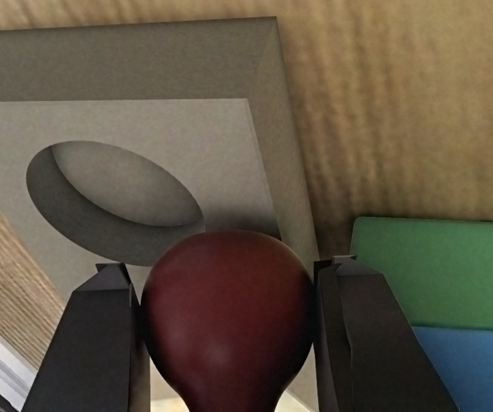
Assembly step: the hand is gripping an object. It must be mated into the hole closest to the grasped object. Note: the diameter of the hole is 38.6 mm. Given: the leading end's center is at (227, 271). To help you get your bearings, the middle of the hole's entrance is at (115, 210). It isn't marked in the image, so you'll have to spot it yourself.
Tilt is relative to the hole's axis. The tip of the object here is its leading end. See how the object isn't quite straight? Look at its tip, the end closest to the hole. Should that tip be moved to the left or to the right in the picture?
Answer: Right

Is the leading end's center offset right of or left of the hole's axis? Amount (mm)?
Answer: right, 25 mm

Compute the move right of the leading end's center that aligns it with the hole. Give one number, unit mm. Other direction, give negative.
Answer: -25

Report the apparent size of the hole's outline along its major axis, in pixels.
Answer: 190 px

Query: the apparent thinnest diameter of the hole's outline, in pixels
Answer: 108 px

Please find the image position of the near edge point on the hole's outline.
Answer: (130, 150)

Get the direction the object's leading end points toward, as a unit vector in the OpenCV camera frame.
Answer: [-0.05, -0.78, 0.62]

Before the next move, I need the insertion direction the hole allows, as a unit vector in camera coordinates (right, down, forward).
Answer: [0.22, -0.74, 0.64]

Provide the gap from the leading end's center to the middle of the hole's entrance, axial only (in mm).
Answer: 8 mm

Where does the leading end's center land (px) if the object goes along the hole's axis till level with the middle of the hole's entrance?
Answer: (237, 238)

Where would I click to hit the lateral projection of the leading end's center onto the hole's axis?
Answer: (100, 241)
